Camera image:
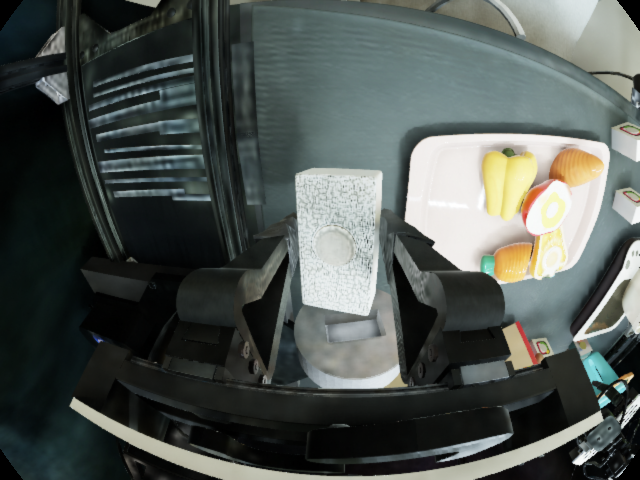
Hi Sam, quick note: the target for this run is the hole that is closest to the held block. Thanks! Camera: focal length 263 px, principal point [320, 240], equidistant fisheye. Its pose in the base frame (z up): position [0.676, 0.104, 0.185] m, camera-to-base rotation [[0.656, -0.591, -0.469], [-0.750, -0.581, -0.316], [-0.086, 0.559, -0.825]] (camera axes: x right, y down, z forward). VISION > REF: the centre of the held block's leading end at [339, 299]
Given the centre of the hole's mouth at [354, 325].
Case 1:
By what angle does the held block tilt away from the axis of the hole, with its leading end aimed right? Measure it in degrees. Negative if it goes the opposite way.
1
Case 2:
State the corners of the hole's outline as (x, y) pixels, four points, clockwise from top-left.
[323, 315], [378, 309], [386, 335], [327, 342]
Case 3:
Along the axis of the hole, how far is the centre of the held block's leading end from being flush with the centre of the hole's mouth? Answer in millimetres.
39.6 mm
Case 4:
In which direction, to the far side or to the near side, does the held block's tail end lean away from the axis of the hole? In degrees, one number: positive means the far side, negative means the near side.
11
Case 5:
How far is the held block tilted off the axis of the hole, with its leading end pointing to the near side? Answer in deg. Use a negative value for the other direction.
11
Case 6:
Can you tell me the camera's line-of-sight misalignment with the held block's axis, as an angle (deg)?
54
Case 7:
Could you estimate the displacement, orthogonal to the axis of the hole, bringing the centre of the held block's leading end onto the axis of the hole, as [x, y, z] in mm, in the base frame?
[7.2, -7.6, -12.9]
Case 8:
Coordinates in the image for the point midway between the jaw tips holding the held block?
[341, 219]
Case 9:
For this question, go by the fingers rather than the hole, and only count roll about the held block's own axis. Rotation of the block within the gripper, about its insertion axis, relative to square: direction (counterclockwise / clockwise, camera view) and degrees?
clockwise, 15°
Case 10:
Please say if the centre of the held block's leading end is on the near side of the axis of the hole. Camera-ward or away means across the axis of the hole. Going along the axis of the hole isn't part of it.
yes
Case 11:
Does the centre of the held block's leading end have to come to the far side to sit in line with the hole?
yes
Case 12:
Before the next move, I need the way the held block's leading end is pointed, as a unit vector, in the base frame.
[-0.71, -0.67, 0.20]
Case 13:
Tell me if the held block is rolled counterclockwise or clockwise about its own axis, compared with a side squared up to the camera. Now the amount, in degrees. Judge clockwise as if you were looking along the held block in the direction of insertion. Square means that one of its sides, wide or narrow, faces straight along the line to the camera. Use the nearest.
15° clockwise
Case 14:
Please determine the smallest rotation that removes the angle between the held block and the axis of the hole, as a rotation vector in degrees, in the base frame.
[8, -8, 0]
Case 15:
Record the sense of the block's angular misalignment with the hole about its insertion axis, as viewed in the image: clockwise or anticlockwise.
clockwise
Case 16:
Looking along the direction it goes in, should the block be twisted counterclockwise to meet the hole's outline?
Yes.
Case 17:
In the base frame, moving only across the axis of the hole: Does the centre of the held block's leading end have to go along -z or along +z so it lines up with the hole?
-z
